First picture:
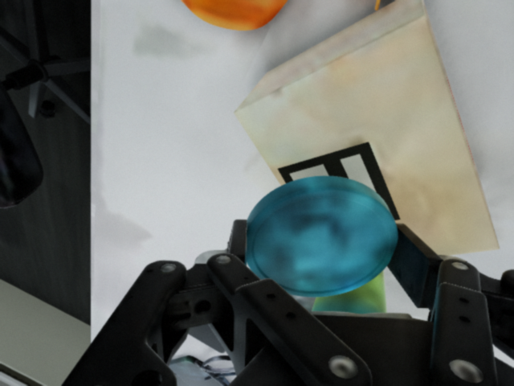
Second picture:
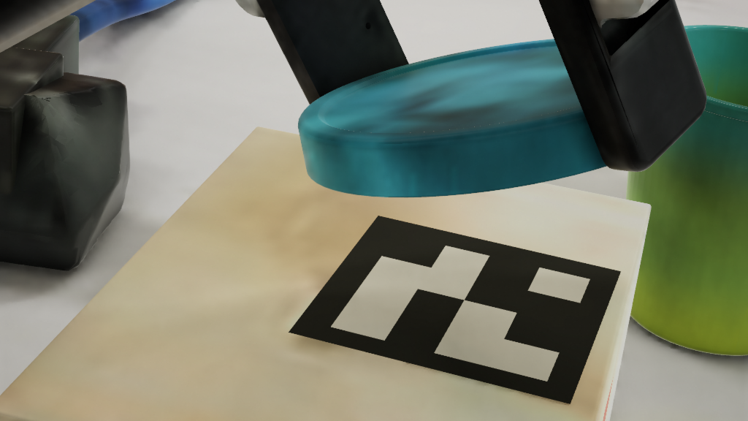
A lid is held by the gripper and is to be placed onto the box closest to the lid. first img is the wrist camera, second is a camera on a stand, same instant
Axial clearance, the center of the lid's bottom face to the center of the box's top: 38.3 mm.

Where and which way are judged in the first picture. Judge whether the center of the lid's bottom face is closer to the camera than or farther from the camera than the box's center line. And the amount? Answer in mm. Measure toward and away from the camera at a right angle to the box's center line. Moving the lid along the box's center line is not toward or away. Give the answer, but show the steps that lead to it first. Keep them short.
The first picture: leading end at x=316, y=236, box at x=366, y=181
The second picture: leading end at x=499, y=135, box at x=373, y=287
Let g be the gap along the axis, d the offset away from the first picture's camera, and s the offset to the right in the first picture
s ≈ -18.9 mm
In the first picture it looks 29.4 mm out along the axis: 0.6 g + 0.8 d + 0.07 s = 29.4
In the second picture it looks 30.1 mm out along the axis: 0.87 g + 0.35 d + 0.35 s = 30.1
Solving: g = 38.3 mm, d = 9.7 mm
So: Farther, 9.7 mm

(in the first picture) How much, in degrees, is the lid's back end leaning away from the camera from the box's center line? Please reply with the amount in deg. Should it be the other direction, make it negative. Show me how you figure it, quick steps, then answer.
Leading end at x=316, y=236
10 mm back along its center line: x=319, y=251
If it were straight, that would be at x=312, y=251
The difference has a component of 1.0 px closer to the camera
At about 1.39 px/mm, that's 1.0 / 1.39 = 0.7 mm
Its back end leans asin(0.7 / 10) = 4° that way, so its leading end points farther from the camera
So: -4

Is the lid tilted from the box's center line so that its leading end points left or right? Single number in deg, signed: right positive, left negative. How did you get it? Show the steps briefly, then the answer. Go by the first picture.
Leading end at x=316, y=236
10 mm back along its center line: x=319, y=251
If it were straight, that would be at x=312, y=251
The difference has a component of 6.6 px right
At about 2.17 px/mm, that's 6.6 / 2.17 = 3.0 mm
Its back end leans asin(3.0 / 10) = 17° that way, so its leading end points left
So: -17
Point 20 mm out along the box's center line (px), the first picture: x=363, y=205
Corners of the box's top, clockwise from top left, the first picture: x=231, y=112, x=425, y=13, x=501, y=250, x=335, y=270
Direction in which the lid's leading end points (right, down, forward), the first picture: [0.01, -0.59, 0.81]
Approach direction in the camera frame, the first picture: [0.32, -0.62, 0.72]
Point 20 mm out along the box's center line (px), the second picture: x=382, y=198
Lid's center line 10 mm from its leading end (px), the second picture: x=491, y=82
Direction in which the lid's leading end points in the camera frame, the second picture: [0.18, 0.94, 0.28]
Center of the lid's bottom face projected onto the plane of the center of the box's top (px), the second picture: x=474, y=315
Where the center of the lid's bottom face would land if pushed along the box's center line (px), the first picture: x=329, y=188

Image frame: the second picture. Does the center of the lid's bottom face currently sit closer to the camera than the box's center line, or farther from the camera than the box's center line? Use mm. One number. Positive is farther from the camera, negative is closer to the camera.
-5.7

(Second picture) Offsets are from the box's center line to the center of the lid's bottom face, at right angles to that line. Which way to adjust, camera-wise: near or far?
Far.
